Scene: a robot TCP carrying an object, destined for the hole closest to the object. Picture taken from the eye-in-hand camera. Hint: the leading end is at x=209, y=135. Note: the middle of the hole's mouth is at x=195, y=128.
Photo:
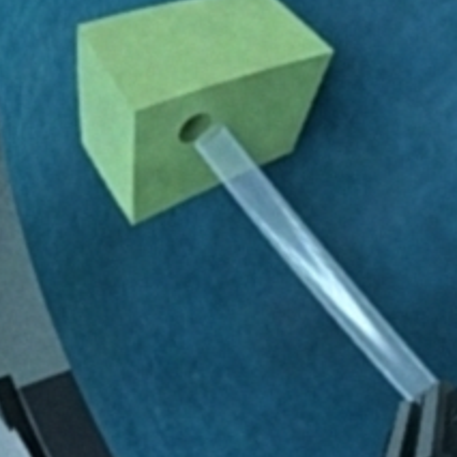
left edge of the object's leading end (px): x=195, y=146
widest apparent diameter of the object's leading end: 36 px
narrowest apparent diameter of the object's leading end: 11 px
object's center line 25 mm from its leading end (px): x=258, y=197
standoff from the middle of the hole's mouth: 3.1 mm
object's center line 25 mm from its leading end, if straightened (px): x=255, y=191
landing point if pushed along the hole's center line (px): x=203, y=128
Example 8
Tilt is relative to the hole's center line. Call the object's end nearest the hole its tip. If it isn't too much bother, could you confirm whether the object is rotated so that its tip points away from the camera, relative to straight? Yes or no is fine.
No
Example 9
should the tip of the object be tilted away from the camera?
yes
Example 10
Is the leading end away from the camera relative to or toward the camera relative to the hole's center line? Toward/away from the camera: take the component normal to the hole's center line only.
away
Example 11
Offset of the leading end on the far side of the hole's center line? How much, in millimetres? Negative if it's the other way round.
3.3
